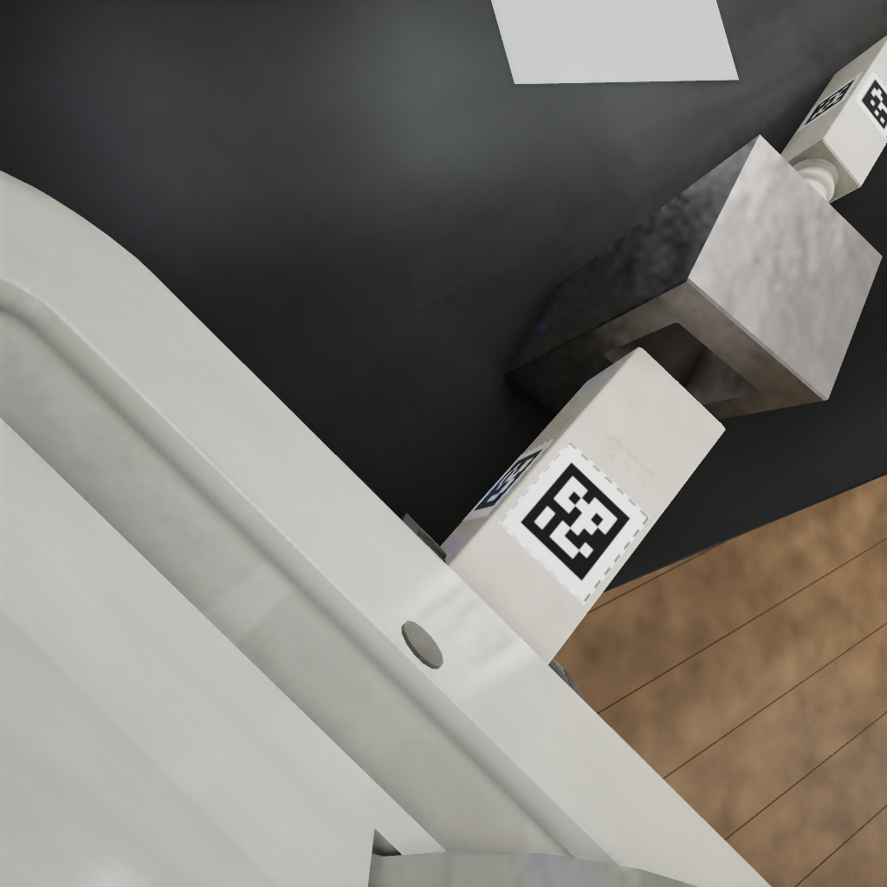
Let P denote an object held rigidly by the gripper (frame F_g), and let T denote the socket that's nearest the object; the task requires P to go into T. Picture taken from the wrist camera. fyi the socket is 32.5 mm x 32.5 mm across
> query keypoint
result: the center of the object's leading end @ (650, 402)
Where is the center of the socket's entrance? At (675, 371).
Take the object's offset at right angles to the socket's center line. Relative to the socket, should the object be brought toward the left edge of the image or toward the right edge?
It should be brought toward the right edge.
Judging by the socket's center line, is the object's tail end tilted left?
Yes
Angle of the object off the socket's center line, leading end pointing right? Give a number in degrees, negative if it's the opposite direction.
11
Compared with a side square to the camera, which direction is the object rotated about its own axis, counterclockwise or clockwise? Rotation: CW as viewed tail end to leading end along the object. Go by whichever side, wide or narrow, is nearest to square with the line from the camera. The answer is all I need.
Clockwise
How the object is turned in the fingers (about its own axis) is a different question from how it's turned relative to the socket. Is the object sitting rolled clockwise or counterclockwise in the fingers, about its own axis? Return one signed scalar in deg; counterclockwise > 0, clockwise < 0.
1
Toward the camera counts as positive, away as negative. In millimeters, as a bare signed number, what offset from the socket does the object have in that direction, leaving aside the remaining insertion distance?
2.7
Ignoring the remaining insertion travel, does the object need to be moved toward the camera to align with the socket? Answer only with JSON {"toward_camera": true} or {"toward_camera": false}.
{"toward_camera": false}
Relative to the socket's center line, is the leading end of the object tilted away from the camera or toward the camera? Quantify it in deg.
Away, 5°
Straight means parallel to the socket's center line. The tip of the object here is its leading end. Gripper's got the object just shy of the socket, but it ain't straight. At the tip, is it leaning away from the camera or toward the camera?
Away
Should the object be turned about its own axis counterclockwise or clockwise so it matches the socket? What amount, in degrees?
Clockwise, 9°
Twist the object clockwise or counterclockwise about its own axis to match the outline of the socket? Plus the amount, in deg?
Clockwise, 9°
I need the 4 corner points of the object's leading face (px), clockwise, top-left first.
(586, 381), (641, 344), (728, 427), (657, 449)
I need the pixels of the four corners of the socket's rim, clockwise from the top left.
(602, 354), (676, 321), (760, 392), (674, 411)
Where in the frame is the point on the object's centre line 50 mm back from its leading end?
(543, 530)
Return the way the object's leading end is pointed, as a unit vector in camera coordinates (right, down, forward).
[0.67, -0.70, 0.27]
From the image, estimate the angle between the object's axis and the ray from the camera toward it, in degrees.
57°
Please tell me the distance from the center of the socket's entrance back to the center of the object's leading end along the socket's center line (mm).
14.0 mm
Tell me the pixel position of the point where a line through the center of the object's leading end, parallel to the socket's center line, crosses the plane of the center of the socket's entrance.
(668, 363)
